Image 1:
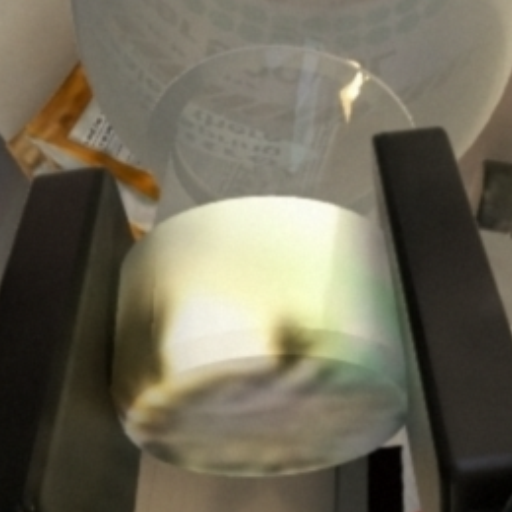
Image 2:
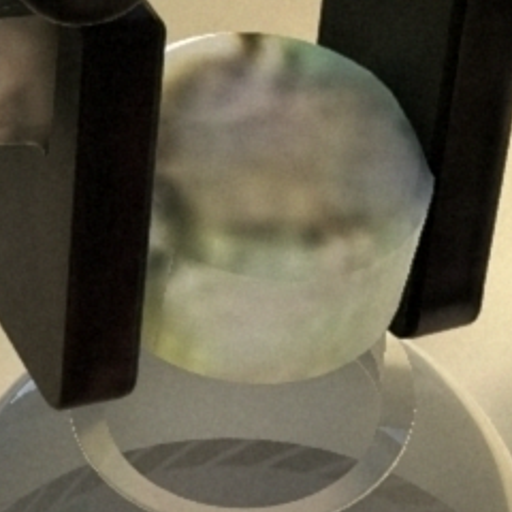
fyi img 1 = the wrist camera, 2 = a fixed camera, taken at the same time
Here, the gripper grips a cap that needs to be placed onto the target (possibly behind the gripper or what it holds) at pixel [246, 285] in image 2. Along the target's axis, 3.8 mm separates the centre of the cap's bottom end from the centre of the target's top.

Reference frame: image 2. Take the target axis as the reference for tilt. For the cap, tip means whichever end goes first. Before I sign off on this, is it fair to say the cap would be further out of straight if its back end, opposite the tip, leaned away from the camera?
No
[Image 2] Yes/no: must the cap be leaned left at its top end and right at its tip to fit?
yes
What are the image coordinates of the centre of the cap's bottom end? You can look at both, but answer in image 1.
[263, 285]
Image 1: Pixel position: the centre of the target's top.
[272, 254]
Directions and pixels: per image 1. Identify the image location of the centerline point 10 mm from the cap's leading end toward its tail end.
[267, 380]
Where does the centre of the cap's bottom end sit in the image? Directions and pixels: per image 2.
[241, 256]
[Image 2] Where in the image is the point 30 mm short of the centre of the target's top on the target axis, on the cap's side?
[255, 14]
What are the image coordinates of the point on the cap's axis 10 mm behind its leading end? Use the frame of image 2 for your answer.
[262, 173]
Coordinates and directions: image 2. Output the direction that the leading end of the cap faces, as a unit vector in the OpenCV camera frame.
[-0.18, 0.68, 0.71]
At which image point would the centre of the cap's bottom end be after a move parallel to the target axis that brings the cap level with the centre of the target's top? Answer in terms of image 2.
[240, 287]
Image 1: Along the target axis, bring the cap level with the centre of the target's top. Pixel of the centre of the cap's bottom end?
[267, 254]
